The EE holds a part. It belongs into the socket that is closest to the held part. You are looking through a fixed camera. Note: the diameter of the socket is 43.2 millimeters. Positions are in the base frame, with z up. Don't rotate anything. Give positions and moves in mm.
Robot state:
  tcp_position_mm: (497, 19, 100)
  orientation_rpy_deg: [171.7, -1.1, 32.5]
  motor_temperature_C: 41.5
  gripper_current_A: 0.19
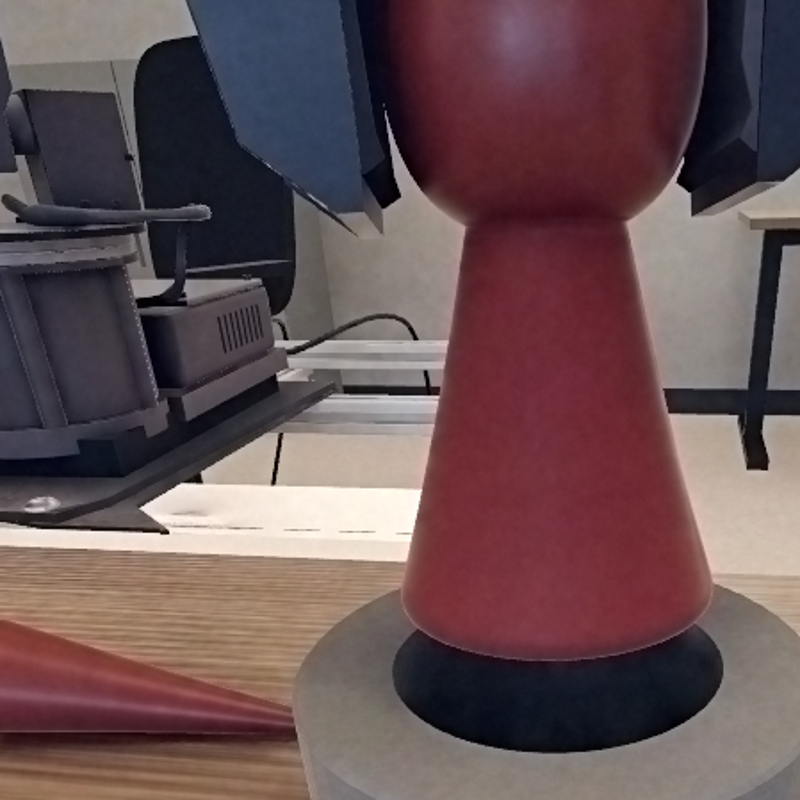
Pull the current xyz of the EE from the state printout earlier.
(497, 19, 100)
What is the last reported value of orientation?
[171.7, -1.1, 32.5]
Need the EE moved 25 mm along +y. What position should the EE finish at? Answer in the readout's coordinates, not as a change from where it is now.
(497, 44, 100)
